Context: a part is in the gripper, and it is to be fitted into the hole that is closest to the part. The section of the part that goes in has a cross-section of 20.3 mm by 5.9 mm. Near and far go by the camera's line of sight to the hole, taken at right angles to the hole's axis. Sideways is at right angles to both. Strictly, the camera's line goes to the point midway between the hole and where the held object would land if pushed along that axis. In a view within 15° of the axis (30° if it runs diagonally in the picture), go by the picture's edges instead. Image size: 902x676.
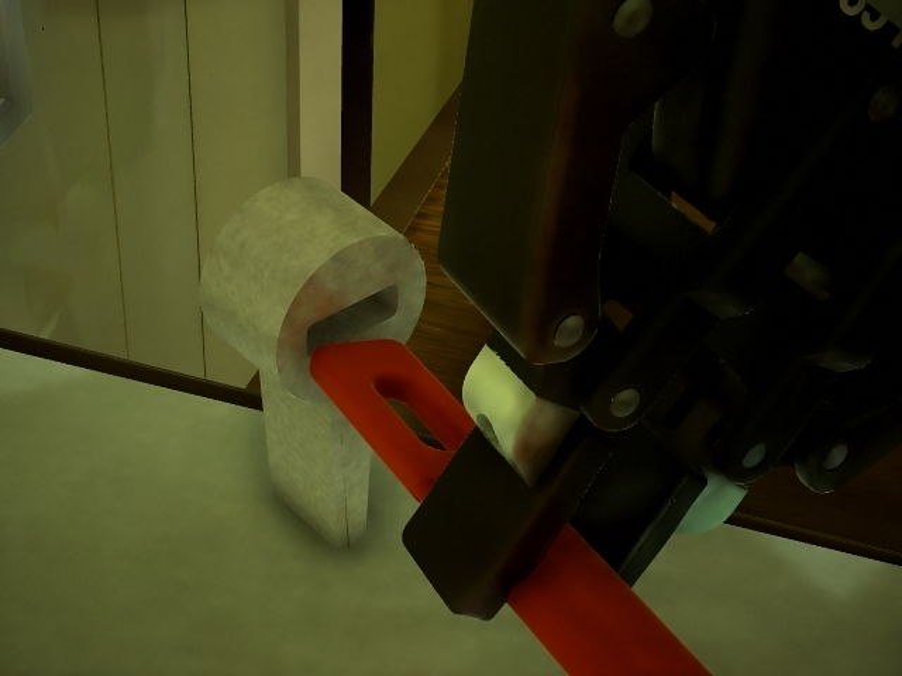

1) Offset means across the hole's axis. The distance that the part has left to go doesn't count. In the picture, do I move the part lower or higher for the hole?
Move it higher in the picture.
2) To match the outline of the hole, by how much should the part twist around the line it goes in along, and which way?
Anticlockwise, 13.8°.
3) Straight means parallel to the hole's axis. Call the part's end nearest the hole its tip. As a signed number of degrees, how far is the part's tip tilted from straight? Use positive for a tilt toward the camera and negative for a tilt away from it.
-12.5°
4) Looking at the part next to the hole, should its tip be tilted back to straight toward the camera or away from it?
Its tip should be tilted back toward the camera.
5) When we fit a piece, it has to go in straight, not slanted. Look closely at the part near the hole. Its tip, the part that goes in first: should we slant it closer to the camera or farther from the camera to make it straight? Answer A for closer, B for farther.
A
